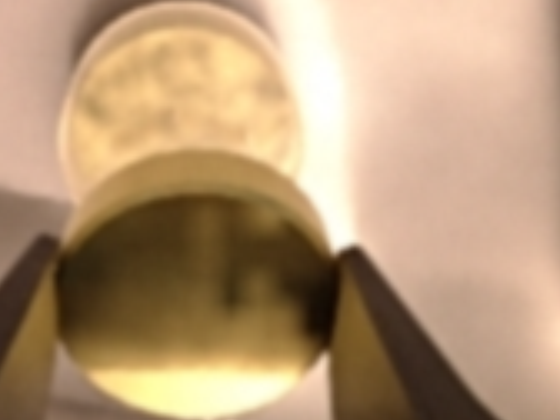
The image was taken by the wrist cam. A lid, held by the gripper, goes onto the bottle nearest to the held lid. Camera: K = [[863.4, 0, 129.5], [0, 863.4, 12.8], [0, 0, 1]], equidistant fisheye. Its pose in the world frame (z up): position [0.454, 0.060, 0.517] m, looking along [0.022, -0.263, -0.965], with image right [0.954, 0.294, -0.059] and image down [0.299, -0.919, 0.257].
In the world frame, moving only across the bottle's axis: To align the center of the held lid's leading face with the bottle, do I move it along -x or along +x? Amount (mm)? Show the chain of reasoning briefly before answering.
Move right ≈ -2.0 mm, along [0.95, 0.33, 0.00]
Move farther from the camera ≈ 4.9 mm, along [0.33, -0.95, 0.00]
x: -2.0 × 0.95 + 4.9 × 0.33 = -0.3 mm
So: 0.3 mm -x
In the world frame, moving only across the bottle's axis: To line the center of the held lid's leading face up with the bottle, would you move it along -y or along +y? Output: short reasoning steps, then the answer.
Move right ≈ -2.0 mm, along [0.95, 0.33, 0.00]
Move farther from the camera ≈ 4.9 mm, along [0.33, -0.95, 0.00]
y: -2.0 × 0.33 + 4.9 × -0.95 = -5.3 mm
So: -y
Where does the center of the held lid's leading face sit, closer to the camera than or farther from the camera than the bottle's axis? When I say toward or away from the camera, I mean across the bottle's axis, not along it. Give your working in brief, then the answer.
Leading end at (196, 271), bottle at (182, 206)
Gap along the axis ≈ 28.2 mm
Pushed straight on, it lands at (194, 180)
Its miss has a component of 26.2 px closer to the camera
Scale that way ≈ 5.37 px/mm
Offset = 26.2 / 5.37 = 4.9 mm
So: Closer
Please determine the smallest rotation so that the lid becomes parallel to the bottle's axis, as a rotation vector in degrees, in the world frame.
[-2, 0, 0]
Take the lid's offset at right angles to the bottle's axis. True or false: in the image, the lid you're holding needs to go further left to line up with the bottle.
True
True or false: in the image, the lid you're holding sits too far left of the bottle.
False
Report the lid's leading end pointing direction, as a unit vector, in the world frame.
[0.00, 0.03, -1.00]
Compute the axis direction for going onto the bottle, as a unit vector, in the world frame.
[0.00, 0.00, -1.00]
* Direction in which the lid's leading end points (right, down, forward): [0.07, -0.28, 0.96]
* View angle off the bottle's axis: 28°
